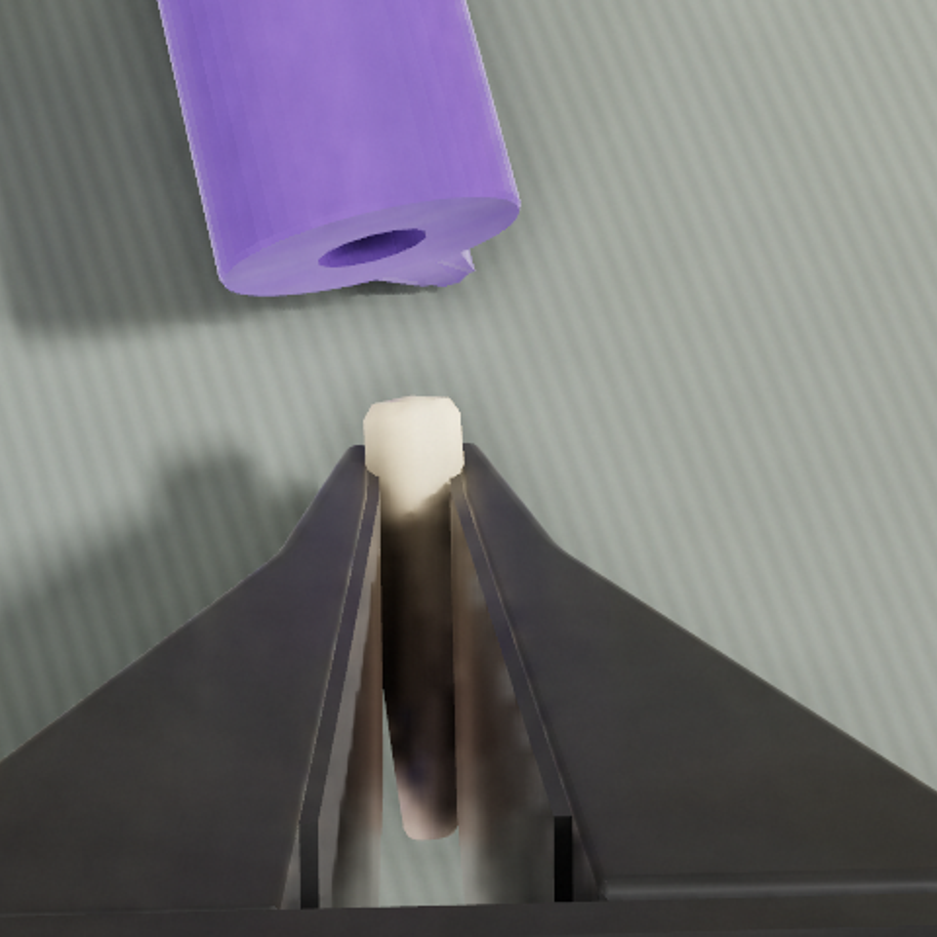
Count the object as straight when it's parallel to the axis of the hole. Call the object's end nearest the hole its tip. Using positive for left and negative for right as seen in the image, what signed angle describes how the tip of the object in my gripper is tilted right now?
-10°
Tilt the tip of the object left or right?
Left
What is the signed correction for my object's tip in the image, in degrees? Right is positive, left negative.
-10°
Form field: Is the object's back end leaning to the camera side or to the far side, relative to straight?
The back end leans 6° to the far side.
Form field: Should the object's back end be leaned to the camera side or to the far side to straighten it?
The back end should be leaned 6° to the camera side.
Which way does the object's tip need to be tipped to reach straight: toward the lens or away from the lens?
Away from the lens, by 6°.
